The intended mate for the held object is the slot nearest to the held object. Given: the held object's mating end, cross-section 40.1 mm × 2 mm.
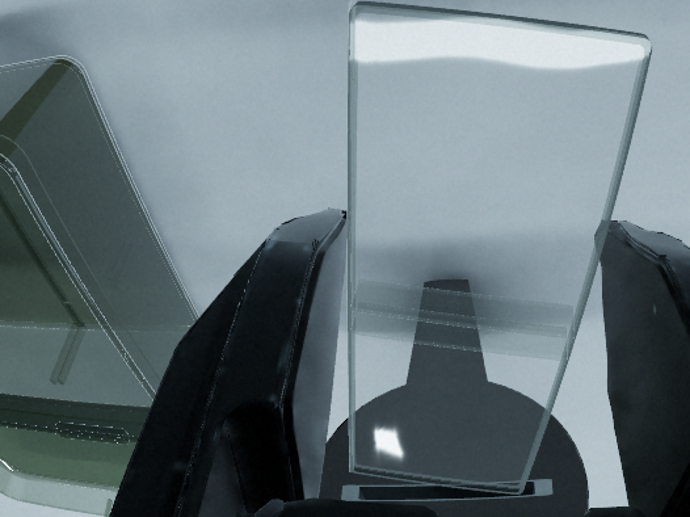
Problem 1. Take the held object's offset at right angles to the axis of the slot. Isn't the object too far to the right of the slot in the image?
No
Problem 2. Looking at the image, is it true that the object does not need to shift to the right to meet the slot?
No
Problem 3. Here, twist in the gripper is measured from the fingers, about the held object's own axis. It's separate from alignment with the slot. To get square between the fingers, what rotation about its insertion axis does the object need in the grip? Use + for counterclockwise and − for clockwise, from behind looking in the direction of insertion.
5°
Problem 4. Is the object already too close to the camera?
No
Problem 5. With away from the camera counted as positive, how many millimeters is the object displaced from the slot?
0.8 mm
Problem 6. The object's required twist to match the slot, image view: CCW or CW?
CCW
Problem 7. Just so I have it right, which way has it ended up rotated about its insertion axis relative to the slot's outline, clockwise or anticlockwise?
Clockwise
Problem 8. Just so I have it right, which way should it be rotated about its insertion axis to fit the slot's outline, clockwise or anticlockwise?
Anticlockwise
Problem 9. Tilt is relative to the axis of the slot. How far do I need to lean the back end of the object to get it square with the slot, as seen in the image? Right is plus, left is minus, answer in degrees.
-10°
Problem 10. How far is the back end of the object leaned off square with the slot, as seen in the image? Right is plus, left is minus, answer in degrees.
10°
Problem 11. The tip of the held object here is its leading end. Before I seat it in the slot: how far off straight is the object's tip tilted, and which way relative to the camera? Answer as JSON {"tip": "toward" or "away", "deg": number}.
{"tip": "toward", "deg": 5}
